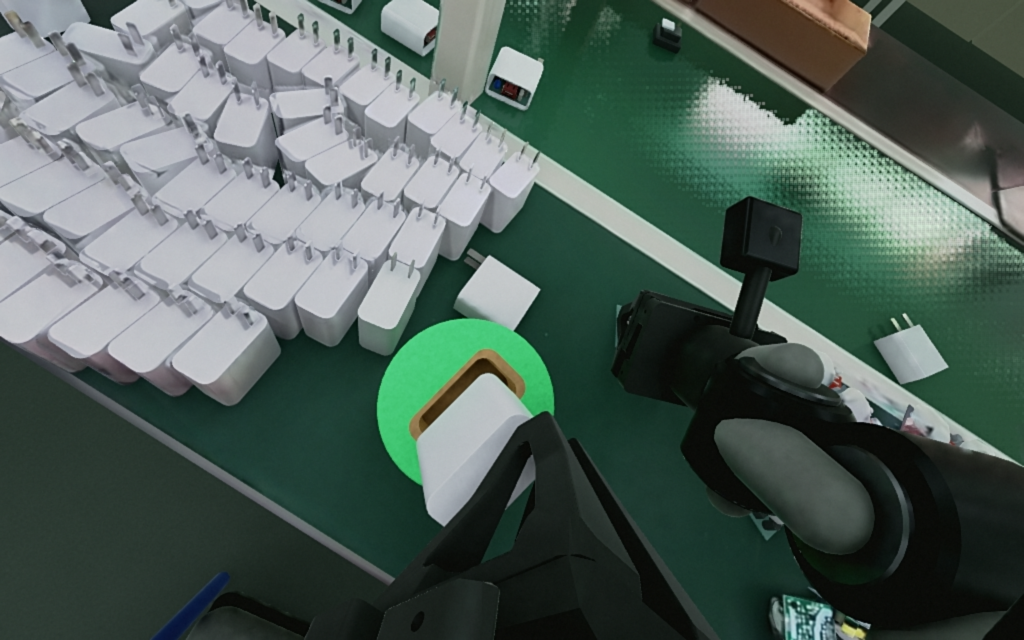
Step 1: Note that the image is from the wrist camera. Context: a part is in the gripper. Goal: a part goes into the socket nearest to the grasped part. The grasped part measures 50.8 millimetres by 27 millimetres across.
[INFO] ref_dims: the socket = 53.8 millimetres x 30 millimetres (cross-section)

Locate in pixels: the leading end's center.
(468, 423)
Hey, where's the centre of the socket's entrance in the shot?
(468, 406)
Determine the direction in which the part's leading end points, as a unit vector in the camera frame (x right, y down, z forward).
[-0.27, -0.18, 0.94]
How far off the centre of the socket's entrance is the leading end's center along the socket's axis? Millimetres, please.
Can't tell exactly from nearly end-on: roughly 23 to 49 mm. A side view would help.
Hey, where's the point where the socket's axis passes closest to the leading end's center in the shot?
(472, 417)
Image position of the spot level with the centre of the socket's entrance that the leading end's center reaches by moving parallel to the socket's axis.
(465, 412)
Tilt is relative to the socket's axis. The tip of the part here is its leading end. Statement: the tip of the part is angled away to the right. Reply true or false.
false
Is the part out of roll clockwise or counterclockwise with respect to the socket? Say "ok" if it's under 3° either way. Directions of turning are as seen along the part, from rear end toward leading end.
ok
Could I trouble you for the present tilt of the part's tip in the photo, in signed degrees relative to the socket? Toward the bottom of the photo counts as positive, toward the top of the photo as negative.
-12°
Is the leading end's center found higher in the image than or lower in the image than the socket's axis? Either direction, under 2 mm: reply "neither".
Lower
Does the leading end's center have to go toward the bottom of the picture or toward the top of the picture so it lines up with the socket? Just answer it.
Up
